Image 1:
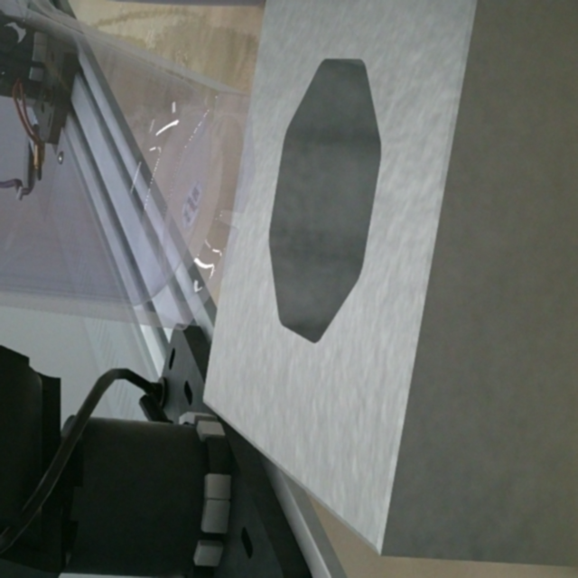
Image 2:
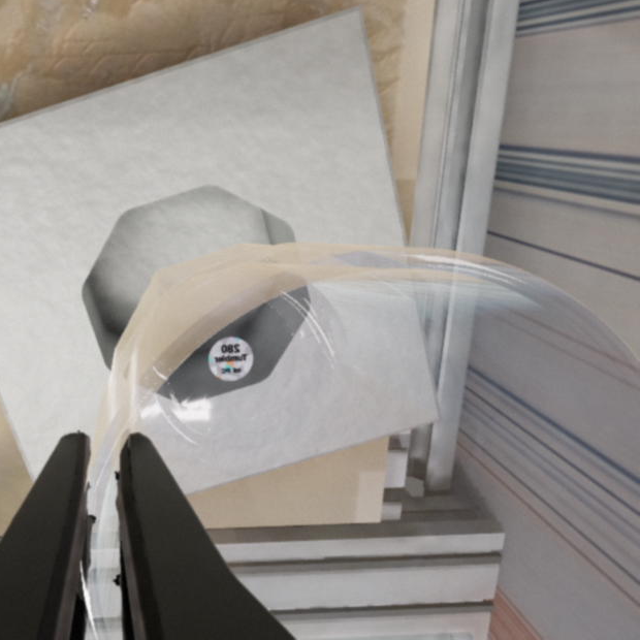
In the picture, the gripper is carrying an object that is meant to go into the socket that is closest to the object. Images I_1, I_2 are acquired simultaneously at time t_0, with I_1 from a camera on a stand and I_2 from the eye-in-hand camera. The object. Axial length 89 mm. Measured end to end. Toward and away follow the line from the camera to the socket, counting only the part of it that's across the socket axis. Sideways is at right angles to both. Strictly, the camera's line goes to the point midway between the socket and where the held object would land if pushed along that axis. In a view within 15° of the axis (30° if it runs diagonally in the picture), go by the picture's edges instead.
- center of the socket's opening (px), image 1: [319, 197]
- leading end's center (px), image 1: [203, 207]
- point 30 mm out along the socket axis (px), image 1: [210, 181]
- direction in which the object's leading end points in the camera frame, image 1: [0.89, 0.23, 0.39]
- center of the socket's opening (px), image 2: [197, 299]
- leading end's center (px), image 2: [228, 355]
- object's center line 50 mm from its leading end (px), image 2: [288, 431]
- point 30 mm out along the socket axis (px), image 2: [216, 334]
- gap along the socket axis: 31.1 mm
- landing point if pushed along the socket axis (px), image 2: [206, 316]
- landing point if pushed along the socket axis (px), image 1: [317, 223]
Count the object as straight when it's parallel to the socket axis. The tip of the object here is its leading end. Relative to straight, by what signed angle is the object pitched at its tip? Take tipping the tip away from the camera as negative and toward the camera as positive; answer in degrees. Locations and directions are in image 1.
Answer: -3°
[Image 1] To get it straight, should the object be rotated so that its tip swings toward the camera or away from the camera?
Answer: Toward the camera
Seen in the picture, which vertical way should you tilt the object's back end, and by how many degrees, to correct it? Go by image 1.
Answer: Down, 7°
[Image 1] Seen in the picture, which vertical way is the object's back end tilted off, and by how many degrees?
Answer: Up, 7°
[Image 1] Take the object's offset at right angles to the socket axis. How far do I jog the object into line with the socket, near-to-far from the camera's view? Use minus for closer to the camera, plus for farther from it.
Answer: +1.1 mm
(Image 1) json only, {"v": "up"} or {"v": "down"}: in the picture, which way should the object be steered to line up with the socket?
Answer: {"v": "up"}
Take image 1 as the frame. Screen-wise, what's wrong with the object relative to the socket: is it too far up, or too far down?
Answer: It's too far down on the screen.
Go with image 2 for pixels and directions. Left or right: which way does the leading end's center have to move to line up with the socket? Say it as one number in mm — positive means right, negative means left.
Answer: -0.2
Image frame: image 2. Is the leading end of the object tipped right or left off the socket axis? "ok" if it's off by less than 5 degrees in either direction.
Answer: ok
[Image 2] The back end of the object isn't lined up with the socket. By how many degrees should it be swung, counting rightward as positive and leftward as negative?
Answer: -4°
